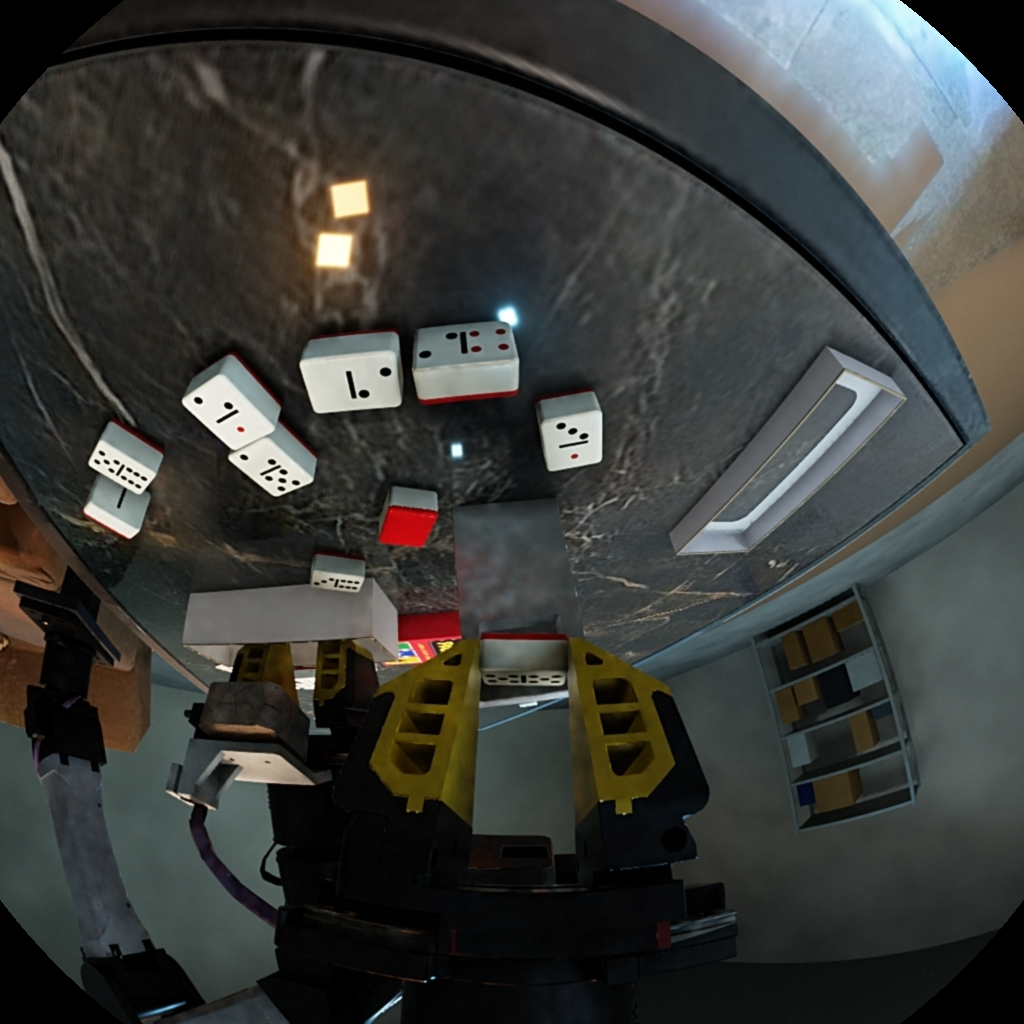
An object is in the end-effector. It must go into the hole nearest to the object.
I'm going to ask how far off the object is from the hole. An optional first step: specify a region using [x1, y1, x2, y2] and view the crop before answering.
[410, 520, 640, 750]
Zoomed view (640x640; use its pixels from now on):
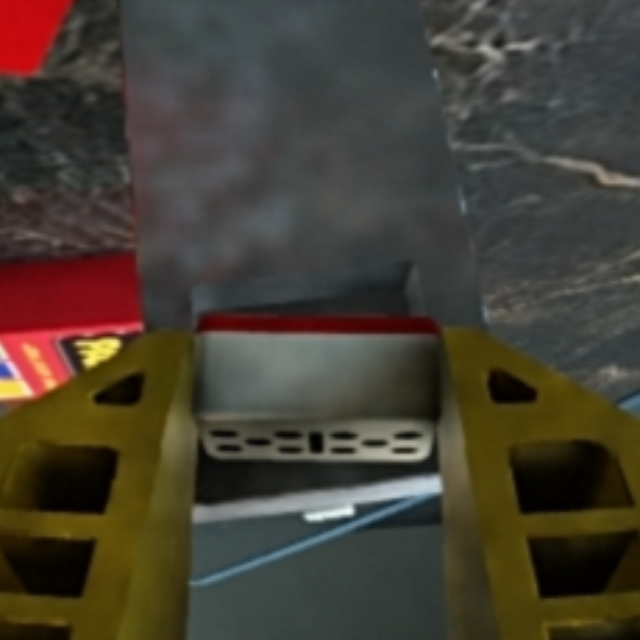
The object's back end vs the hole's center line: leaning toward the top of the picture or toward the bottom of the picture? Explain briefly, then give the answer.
Leading end at (318, 414)
20 mm back along its center line: (316, 370)
If it were straight, that would be at (328, 376)
The difference has a component of 6.0 px toward the top of the picture
At about 8.17 px/mm, that's 6.0 / 8.17 = 0.7 mm
Its back end leans asin(0.7 / 20) = 2° that way, so its leading end points toward the bottom of the picture
So: Up
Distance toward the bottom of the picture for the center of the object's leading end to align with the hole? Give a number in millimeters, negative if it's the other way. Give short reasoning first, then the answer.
Leading end at (318, 414), hole at (312, 330)
Gap along the axis ≈ 10.3 mm
Pushed straight in, it lands at (314, 430)
Its miss has a component of 99.5 px toward the bottom of the picture
Scale that way ≈ 6.74 px/mm
Offset = 99.5 / 6.74 = 14.8 mm
So: -14.8
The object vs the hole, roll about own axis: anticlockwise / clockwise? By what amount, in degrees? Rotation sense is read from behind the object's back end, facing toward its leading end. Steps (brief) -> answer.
Across its leading end, its midline runs from (209, 411) to (427, 414)
Matched to the hole, that would run from (210, 427) to (425, 398)
So it's rolled about 9° clockwise
So: 9 degrees clockwise
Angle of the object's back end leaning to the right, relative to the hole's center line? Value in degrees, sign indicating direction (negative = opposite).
-4
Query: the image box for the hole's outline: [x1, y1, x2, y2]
[189, 259, 437, 403]
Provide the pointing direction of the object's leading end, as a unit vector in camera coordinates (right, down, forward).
[0.04, 0.58, 0.82]
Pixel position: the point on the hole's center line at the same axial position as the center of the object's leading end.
(316, 309)
